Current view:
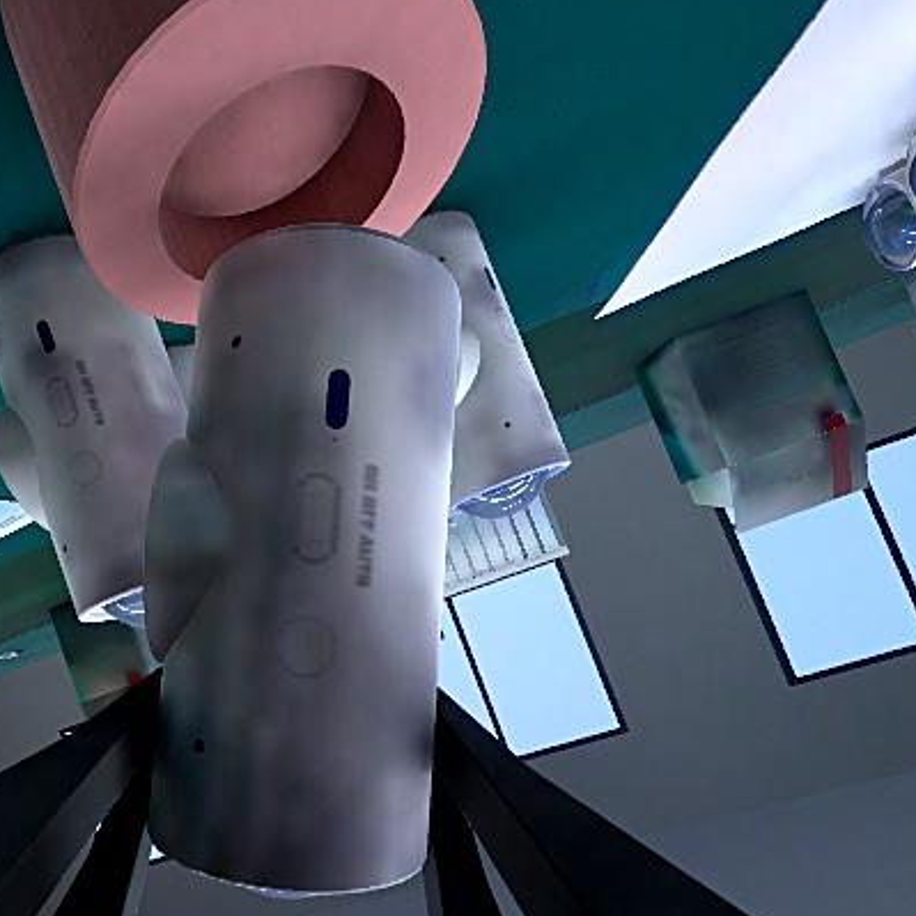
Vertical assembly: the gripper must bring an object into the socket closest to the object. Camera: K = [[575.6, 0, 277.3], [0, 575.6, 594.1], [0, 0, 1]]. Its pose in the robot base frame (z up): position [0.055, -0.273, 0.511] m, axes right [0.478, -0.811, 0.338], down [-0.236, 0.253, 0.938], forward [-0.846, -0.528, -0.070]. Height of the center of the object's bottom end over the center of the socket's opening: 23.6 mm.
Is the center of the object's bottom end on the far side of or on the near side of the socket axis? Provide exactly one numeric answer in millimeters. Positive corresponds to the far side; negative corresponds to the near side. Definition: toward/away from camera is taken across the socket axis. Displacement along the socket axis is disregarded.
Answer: +0.5

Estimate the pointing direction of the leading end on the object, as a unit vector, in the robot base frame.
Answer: [0.21, -0.36, -0.91]

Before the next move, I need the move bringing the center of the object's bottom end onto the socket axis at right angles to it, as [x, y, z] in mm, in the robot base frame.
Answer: [-0.1, 0.8, 0.0]

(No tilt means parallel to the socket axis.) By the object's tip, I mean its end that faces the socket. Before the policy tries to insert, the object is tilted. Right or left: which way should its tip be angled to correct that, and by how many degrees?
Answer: Left, 23.6 degrees

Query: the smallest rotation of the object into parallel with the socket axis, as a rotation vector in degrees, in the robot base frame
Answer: [21, 13, 0]

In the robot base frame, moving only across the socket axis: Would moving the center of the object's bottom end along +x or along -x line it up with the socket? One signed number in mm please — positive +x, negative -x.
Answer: -0.1

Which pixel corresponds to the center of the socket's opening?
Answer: [282, 198]

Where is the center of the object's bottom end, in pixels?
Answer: [328, 310]

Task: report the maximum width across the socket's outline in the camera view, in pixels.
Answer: 277

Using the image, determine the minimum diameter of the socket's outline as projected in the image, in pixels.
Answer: 181

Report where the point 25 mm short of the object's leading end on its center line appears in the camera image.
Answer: [317, 440]

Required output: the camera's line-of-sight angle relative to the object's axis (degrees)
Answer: 59.3

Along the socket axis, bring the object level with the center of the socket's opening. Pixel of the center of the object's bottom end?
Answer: [285, 197]

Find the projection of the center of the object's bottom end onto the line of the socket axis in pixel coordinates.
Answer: [324, 310]
